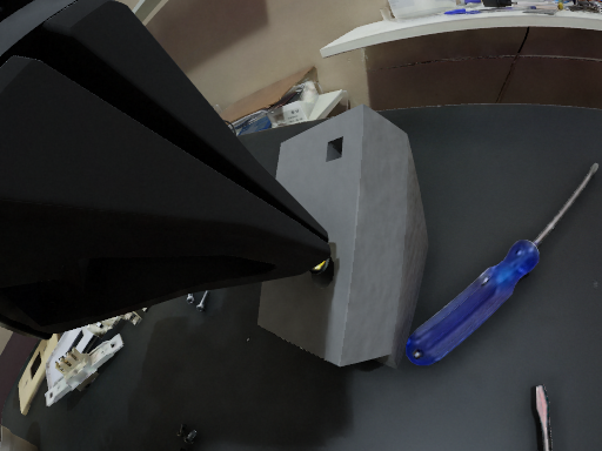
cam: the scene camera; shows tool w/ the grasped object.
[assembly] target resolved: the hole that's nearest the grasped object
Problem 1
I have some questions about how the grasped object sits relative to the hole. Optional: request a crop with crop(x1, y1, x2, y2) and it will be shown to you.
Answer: crop(280, 190, 400, 310)
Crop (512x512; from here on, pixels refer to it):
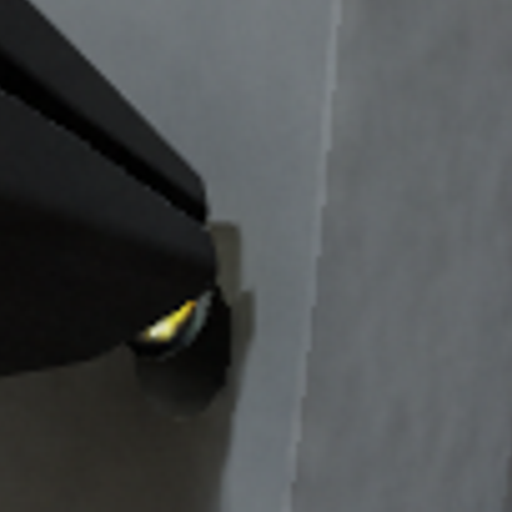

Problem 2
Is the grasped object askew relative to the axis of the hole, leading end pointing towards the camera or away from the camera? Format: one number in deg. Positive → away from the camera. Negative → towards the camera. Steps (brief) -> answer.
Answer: If it were straight, the grasped object would be seen about 50° from end-on
It's seen about 51° from end-on
Its rear end leans 51 - 50 = 1° away from the camera, so its leading end points towards the camera
Final answer: -1

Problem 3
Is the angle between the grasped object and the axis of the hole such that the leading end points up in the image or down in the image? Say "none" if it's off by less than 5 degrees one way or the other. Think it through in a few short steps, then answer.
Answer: Leading end at [176, 289]
10 mm back along its center line: [59, 275]
If it were straight, that would be at [61, 273]
The difference has a component of 2.2 px down in the image
At about 15.15 px/mm, that's 2.2 / 15.15 = 0.1 mm
Its rear end leans asin(0.1 / 10) = 1° that way, so its leading end points up in the image
Final answer: none

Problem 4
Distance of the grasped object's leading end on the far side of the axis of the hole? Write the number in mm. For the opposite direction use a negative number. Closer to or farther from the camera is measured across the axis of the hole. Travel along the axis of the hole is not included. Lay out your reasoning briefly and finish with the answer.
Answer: Leading end at [176, 289], hole at [180, 344]
Gap along the axis ≈ 1.9 mm
Pushed straight in, it lands at [195, 292]
Its miss has a component of 9.0 px towards the camera
Scale that way ≈ 9.1 px/mm
Offset = 9.0 / 9.1 = 1.0 mm
Final answer: -1.0
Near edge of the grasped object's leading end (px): [223, 293]
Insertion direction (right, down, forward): [0.80, 0.17, 0.57]
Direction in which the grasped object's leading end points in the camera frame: [0.81, 0.16, 0.56]
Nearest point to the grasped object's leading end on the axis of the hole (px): [160, 342]
